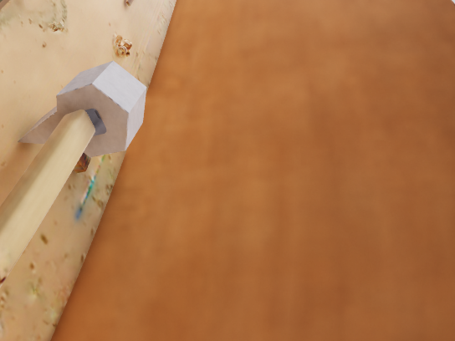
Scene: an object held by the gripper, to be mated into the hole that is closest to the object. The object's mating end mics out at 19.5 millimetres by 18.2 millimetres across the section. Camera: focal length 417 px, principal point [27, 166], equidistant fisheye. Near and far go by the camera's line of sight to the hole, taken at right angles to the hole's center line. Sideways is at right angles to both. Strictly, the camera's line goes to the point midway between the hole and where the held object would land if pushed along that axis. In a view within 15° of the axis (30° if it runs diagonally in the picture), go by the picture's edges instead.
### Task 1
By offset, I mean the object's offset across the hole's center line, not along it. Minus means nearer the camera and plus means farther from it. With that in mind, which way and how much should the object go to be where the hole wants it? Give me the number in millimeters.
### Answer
+2 mm
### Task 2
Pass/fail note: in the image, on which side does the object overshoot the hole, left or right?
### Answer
Left
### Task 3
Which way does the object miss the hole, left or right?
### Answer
left
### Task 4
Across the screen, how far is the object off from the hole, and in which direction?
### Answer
6 mm to the left
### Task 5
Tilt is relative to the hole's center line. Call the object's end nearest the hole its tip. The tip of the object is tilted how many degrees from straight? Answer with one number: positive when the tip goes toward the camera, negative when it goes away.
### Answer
-5°
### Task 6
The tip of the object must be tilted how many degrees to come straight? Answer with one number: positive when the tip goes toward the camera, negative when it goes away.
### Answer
+5°
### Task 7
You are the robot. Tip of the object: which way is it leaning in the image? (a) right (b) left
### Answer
b
